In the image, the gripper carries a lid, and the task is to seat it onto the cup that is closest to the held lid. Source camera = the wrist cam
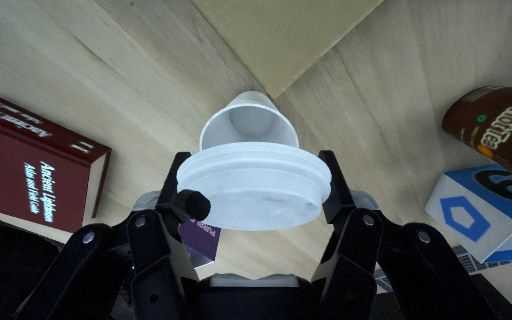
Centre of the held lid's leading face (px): (254, 189)
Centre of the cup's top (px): (249, 153)
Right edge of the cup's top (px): (298, 155)
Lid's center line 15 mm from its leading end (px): (254, 215)
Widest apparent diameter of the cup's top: 100 px
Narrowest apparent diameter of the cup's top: 85 px
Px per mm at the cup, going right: 1.3
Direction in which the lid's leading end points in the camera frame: [0.00, -0.82, 0.57]
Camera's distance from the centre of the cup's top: 12.7 cm
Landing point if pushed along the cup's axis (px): (255, 153)
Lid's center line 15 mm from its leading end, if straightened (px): (253, 210)
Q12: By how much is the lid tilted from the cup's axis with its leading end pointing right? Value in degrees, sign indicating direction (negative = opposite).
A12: -2
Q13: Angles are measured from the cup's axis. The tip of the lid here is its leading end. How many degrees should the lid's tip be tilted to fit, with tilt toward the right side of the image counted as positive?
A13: 2°
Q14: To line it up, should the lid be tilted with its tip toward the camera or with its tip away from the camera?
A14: Tilt it 21° with its tip away from the camera.
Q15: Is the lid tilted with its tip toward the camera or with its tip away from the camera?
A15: It's tilted 21° with its tip toward the camera.
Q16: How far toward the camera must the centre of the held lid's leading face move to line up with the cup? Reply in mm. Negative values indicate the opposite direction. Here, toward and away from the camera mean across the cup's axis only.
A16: -0.4
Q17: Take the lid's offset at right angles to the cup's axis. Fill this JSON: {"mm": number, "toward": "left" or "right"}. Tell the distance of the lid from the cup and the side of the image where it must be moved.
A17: {"mm": 4.5, "toward": "left"}
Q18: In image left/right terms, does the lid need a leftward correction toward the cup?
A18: Yes
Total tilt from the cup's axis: 21°
